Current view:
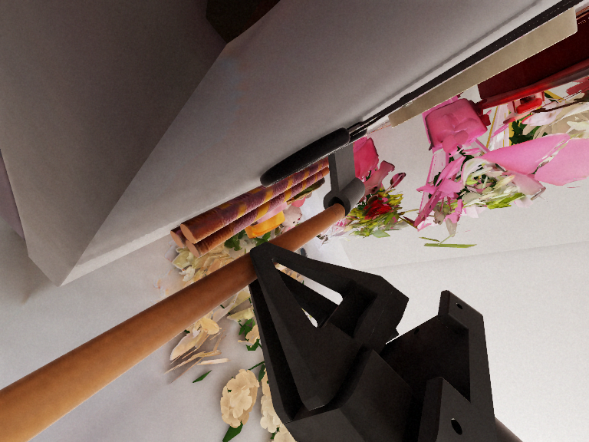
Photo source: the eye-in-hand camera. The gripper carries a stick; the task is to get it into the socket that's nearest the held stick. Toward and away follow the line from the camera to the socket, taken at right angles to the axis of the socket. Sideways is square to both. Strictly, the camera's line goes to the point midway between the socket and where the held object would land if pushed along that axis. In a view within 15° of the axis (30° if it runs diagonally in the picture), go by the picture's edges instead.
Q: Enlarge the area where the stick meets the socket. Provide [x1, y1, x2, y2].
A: [280, 200, 380, 300]
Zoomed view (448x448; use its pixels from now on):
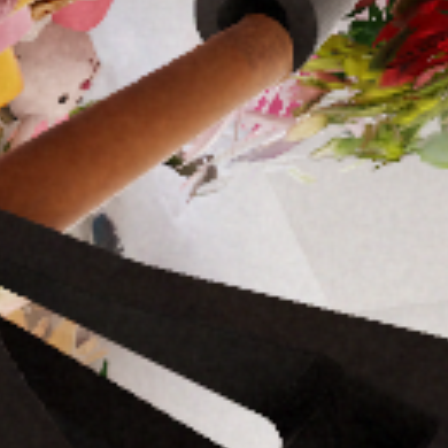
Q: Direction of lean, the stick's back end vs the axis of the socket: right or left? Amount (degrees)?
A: 8° left
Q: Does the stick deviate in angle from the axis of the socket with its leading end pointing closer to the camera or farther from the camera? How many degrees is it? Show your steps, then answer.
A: Leading end at (261, 50)
50 mm back along its center line: (155, 117)
If it were straight, that would be at (170, 149)
The difference has a component of 11.0 px closer to the camera
At about 3.42 px/mm, that's 11.0 / 3.42 = 3.2 mm
Its back end leans asin(3.2 / 50) = 4° that way, so its leading end points farther from the camera
=> 4° farther
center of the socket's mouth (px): (252, 21)
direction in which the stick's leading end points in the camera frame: [0.62, -0.32, 0.71]
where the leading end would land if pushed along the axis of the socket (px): (274, 36)
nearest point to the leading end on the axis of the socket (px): (239, 35)
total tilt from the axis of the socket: 9°
